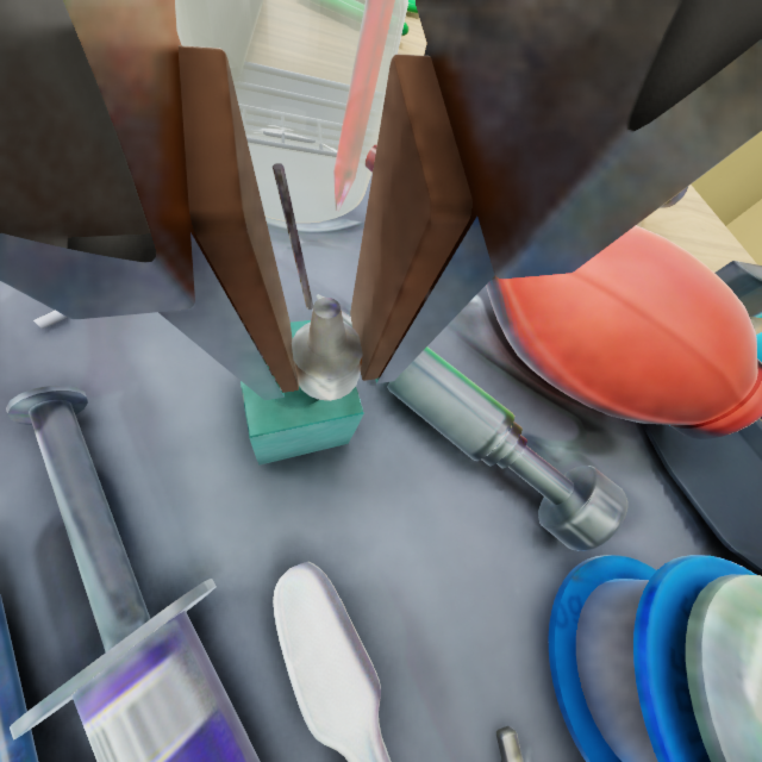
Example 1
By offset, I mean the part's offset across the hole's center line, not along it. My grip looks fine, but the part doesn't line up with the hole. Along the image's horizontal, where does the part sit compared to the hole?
To the right of it.
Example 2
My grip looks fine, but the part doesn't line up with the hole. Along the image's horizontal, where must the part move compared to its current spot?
To the left of it.
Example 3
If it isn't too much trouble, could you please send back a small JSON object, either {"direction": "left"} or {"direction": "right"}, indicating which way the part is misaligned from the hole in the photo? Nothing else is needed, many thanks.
{"direction": "right"}
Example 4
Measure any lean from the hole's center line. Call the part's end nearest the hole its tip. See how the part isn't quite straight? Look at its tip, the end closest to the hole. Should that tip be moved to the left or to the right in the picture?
Left
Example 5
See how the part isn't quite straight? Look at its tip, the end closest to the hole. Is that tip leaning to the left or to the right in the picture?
Right
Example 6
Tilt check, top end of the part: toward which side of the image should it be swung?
Right
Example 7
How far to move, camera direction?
5.6 mm away from the camera.
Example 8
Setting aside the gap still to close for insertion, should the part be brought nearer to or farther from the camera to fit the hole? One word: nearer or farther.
farther
